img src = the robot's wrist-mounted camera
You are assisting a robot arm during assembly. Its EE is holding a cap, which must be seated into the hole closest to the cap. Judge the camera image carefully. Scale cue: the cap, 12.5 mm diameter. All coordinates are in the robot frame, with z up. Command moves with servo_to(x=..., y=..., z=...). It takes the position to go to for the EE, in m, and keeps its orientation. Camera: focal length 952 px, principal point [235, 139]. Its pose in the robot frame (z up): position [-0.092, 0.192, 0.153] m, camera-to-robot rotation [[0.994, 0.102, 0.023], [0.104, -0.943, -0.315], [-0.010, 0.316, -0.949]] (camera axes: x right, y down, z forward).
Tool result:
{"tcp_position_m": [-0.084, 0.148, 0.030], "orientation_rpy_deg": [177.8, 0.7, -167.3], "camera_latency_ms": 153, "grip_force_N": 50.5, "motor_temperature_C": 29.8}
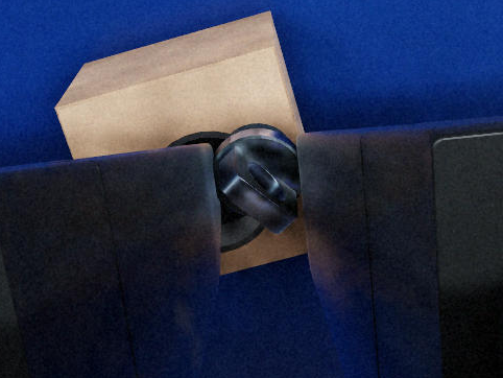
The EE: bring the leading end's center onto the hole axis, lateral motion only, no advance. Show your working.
Now at [-0.084, 0.148, 0.030]
Move by [-0.006, -0.007, 0.000]
x: -0.084 - 0.006 = -0.090
y: 0.148 - 0.007 = 0.141
z: 0.030 + 0.000 = 0.030
Answer: servo_to(x=-0.090, y=0.141, z=0.030)
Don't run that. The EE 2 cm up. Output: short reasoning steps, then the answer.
Now at [-0.084, 0.148, 0.030]
Move by [0.000, 0.000, 0.020]
x: -0.084 + 0.000 = -0.084
y: 0.148 + 0.000 = 0.148
z: 0.030 + 0.020 = 0.050
Answer: servo_to(x=-0.084, y=0.148, z=0.050)
